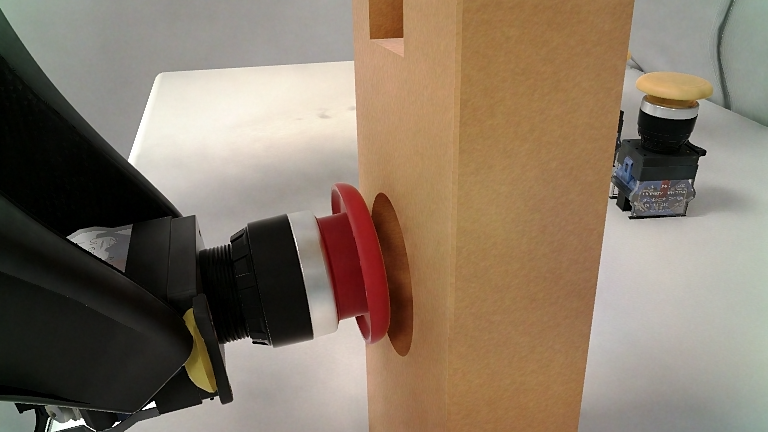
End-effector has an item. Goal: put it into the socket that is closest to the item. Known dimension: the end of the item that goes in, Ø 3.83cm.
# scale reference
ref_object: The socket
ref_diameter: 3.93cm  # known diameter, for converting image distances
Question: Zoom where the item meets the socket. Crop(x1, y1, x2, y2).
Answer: crop(120, 92, 460, 432)
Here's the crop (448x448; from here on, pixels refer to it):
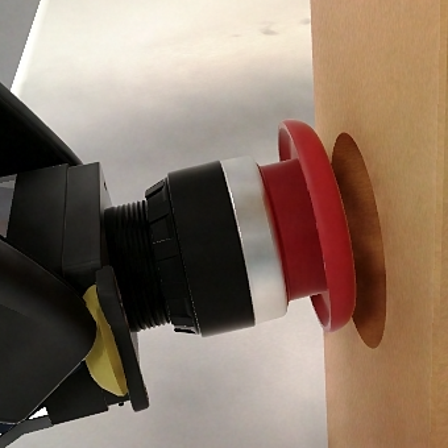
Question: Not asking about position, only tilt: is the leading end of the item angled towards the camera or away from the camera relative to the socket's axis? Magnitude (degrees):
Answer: towards, 2 deg
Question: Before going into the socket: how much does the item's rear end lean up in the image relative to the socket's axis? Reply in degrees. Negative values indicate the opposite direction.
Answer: -5
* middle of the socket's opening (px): (355, 239)
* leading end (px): (334, 218)
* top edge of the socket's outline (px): (340, 133)
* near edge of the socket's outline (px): (382, 237)
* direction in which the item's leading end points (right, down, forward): [0.96, -0.21, 0.19]
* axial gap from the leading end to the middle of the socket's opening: 3.9 mm
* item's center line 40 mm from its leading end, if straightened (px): (101, 250)
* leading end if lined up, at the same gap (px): (334, 242)
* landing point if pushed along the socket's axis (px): (355, 215)
